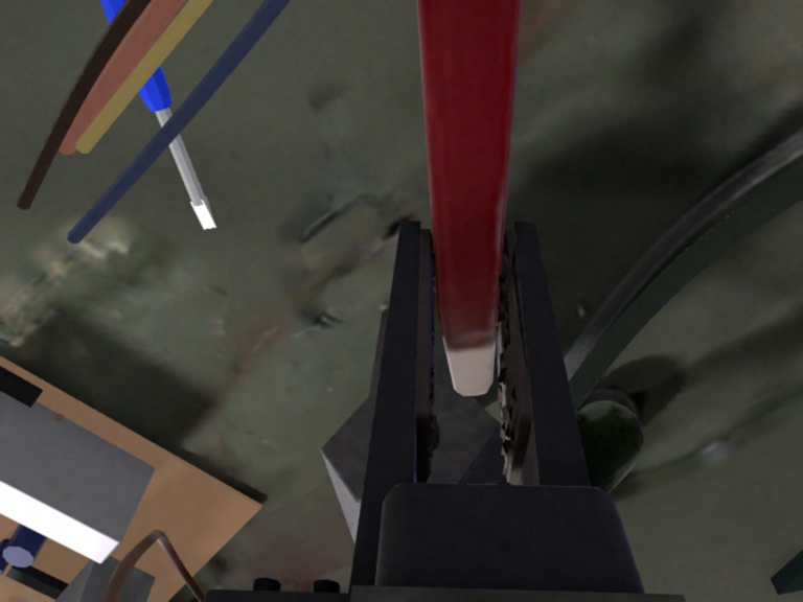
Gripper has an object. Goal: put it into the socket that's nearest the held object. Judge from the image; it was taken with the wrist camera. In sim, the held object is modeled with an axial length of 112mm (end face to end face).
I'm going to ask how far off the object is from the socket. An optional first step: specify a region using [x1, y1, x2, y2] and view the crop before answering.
[260, 150, 630, 520]
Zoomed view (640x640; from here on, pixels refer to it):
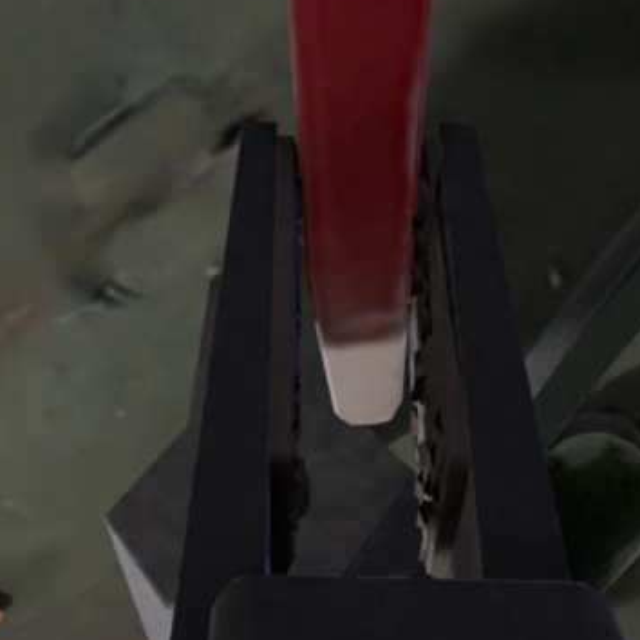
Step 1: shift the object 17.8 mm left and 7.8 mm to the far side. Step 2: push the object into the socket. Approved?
No. Swing the object's back end 8 degrees left and 3 degrees to the far side, pivoting on its leading end. Then make that move, and push it straight in.
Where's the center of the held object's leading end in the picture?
(364,401)
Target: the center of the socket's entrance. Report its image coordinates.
(257,493)
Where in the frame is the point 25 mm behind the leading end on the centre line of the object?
(361,244)
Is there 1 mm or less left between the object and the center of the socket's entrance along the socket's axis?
No
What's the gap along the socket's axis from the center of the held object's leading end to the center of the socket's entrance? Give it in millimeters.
17.2 mm
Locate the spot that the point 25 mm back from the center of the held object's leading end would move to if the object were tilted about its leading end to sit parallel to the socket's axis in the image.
(330,244)
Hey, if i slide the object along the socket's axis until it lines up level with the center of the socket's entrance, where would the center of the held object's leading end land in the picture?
(385,497)
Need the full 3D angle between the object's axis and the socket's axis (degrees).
9
